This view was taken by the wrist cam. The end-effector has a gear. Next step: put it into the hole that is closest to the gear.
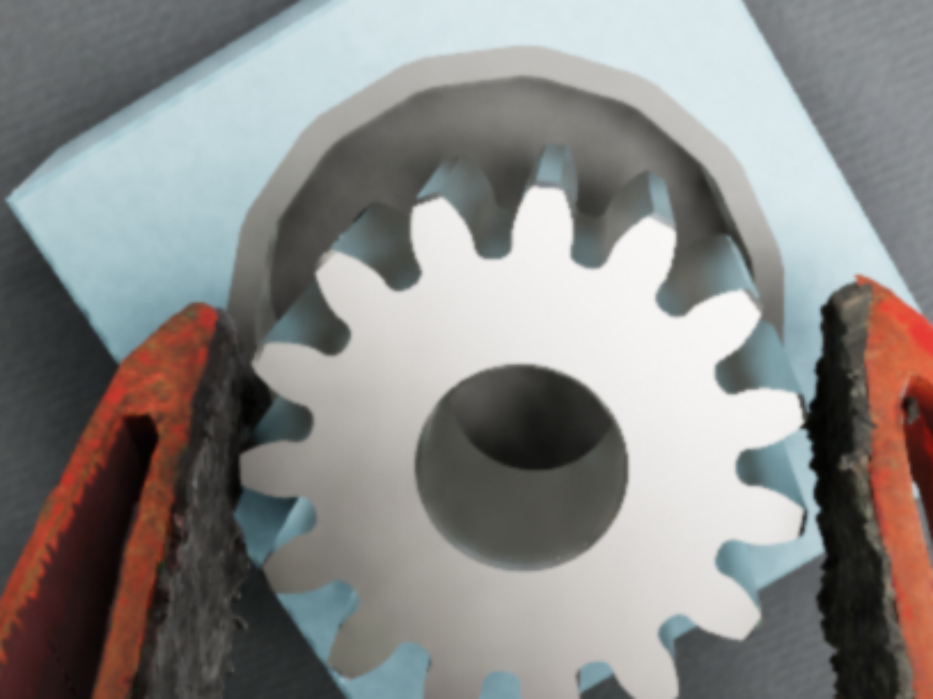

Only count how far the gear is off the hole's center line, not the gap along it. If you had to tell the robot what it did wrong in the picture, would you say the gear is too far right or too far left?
I'd say it's too far right.
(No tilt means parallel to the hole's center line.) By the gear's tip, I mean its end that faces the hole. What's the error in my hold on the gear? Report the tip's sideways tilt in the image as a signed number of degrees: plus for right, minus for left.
5°
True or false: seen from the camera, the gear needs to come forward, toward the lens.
True
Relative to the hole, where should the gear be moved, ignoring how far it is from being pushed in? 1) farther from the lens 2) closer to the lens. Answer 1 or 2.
2
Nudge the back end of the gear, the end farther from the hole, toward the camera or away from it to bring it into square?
Away from it
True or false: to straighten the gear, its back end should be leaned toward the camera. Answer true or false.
false
